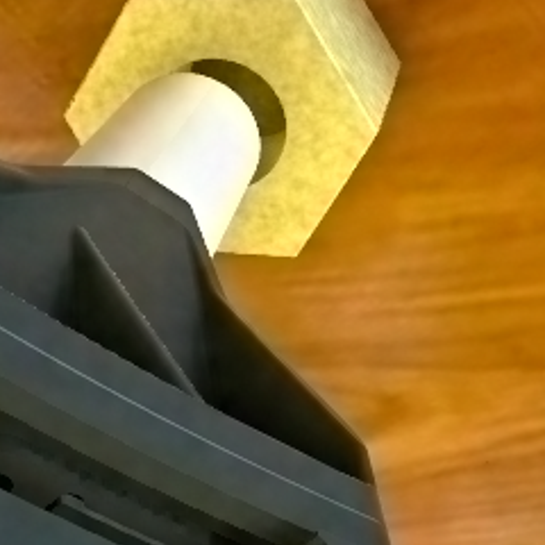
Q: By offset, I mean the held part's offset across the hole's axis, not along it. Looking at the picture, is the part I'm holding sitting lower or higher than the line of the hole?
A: higher
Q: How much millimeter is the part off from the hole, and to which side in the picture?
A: 2 mm to the left
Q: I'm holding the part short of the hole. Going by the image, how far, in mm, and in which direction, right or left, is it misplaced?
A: 2 mm, left
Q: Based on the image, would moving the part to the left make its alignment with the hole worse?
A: Yes
